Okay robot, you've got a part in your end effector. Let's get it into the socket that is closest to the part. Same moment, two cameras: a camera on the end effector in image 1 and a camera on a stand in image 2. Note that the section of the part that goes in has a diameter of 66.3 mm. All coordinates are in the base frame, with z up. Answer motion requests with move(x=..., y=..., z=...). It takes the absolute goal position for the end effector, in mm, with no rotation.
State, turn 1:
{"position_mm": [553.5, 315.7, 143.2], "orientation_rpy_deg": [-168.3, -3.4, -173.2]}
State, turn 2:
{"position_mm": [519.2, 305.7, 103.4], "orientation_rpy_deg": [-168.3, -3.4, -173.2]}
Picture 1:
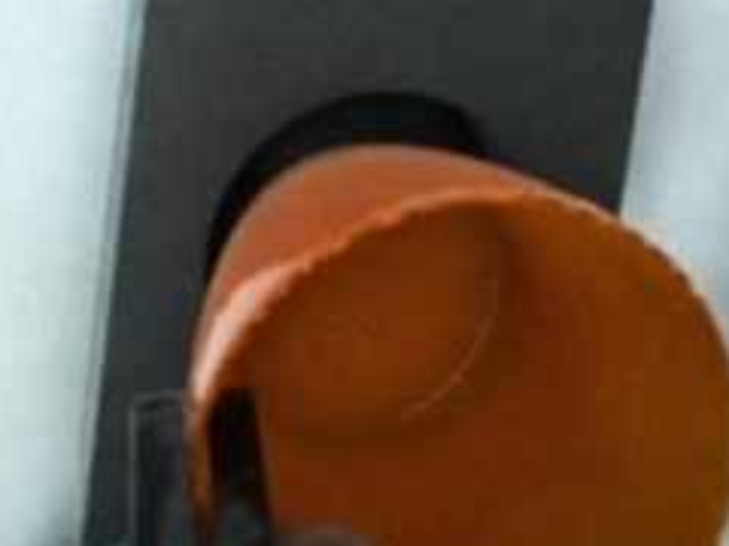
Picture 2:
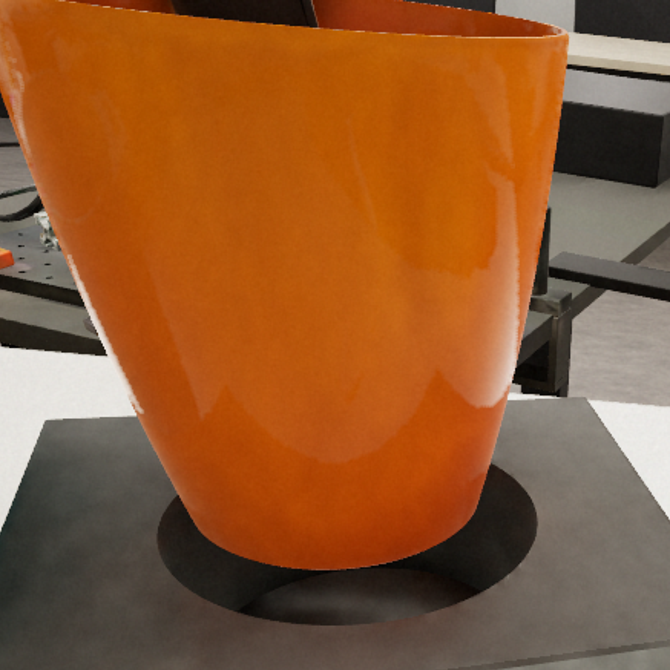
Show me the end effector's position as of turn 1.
[553.5, 315.7, 143.2]

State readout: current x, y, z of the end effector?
[519.2, 305.7, 103.4]

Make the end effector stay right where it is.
move(x=519.2, y=305.7, z=103.4)
